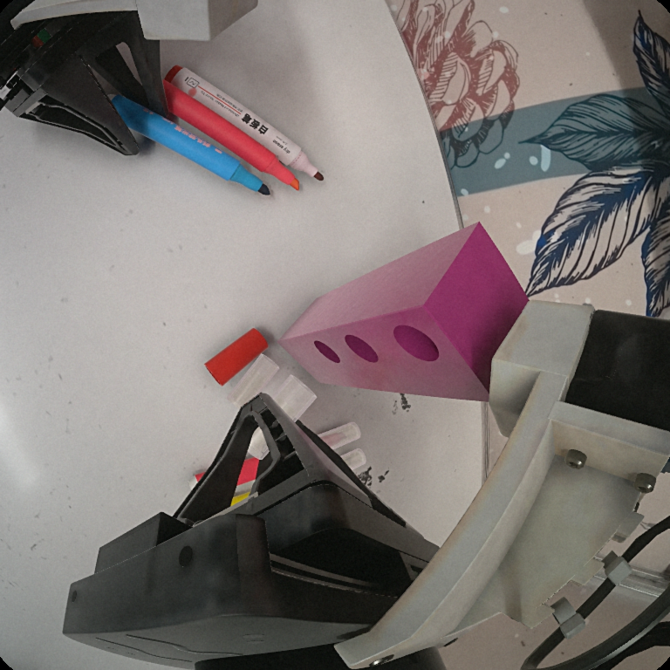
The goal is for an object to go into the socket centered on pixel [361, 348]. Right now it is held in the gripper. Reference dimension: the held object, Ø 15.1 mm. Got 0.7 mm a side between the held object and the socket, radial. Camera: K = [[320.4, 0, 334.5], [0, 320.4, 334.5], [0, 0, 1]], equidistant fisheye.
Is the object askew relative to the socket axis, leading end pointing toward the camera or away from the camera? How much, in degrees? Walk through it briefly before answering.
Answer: If it were straight, the object would be seen about 80° from end-on
It's seen about 84° from end-on
Its tail end leans 84 - 80 = 4° away from the camera, so its leading end points toward the camera
So: 4 degrees toward
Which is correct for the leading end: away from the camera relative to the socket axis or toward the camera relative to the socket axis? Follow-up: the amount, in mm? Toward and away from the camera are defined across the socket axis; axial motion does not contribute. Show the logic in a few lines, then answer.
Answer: Leading end at [303, 385], socket at [361, 348]
Gap along the axis ≈ 23.3 mm
Pushed straight in, it lands at [336, 346]
Its miss has a component of 14.0 px away from the camera
Scale that way ≈ 0.81 px/mm
Offset = 14.0 / 0.81 = 17.3 mm
So: 17.3 mm away
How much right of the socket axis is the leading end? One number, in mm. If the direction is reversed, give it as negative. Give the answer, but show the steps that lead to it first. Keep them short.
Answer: Leading end at [303, 385], socket at [361, 348]
Gap along the axis ≈ 23.3 mm
Pushed straight in, it lands at [336, 346]
Its miss has a component of 20.9 px left
Scale that way ≈ 2.34 px/mm
Offset = 20.9 / 2.34 = 8.9 mm
So: -8.9
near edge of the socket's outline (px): [366, 343]
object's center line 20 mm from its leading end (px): [273, 420]
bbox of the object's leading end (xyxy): [290, 374, 317, 397]
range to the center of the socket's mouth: 12.9 cm
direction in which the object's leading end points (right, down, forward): [0.64, -0.72, 0.28]
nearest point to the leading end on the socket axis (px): [325, 393]
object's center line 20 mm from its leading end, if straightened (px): [274, 421]
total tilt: 4 degrees
